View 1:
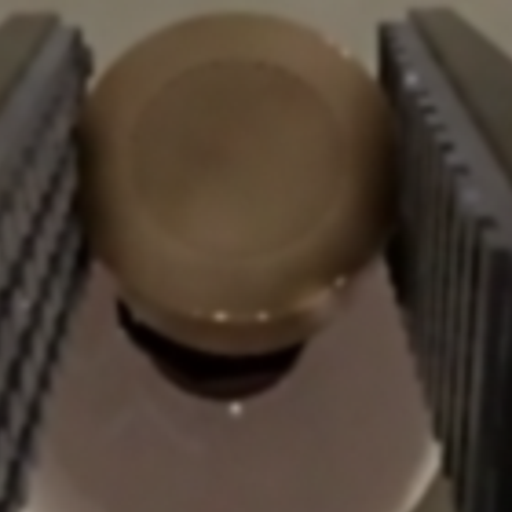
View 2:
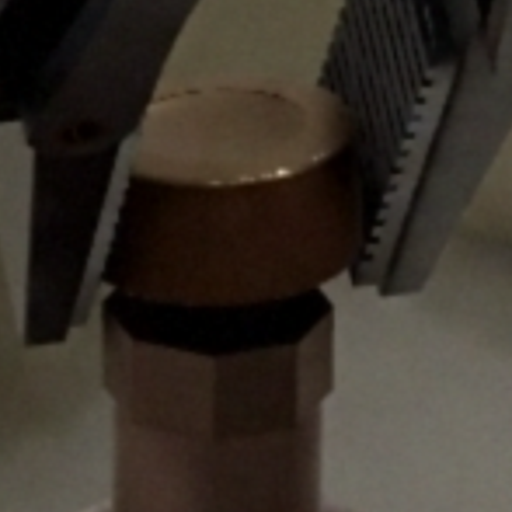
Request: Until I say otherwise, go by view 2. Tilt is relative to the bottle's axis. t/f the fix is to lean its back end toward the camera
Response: true
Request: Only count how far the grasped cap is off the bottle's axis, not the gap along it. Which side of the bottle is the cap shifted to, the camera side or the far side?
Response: The far side, 5.1 mm.
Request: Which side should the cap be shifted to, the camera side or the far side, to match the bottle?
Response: The camera side, 5.1 mm.
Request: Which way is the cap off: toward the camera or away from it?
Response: Away from the camera, 5.1 mm.
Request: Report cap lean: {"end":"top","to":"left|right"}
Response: {"end":"top","to":"left"}
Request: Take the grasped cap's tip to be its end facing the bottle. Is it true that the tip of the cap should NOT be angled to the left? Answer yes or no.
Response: no
